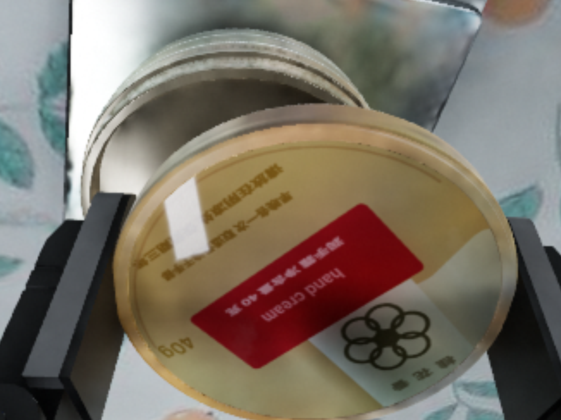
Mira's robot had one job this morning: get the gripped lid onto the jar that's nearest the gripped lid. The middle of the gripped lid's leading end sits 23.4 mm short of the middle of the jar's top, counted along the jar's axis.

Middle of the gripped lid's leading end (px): [315, 276]
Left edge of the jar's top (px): [82, 222]
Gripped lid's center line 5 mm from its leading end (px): [315, 295]
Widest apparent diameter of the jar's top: 312 px
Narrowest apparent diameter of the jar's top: 245 px
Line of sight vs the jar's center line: 39°
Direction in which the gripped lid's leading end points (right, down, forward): [-0.03, -0.47, 0.88]
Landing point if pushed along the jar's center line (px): [303, 203]
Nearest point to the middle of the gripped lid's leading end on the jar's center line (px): [240, 285]

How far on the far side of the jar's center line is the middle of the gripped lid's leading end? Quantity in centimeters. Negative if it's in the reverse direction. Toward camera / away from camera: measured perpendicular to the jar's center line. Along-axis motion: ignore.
-0.04

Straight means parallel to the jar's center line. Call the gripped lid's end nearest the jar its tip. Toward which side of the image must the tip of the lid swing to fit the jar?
Left

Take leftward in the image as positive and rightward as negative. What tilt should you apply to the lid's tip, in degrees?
5°

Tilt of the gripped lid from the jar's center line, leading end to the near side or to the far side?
Far side

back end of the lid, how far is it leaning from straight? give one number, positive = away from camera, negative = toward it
-4°
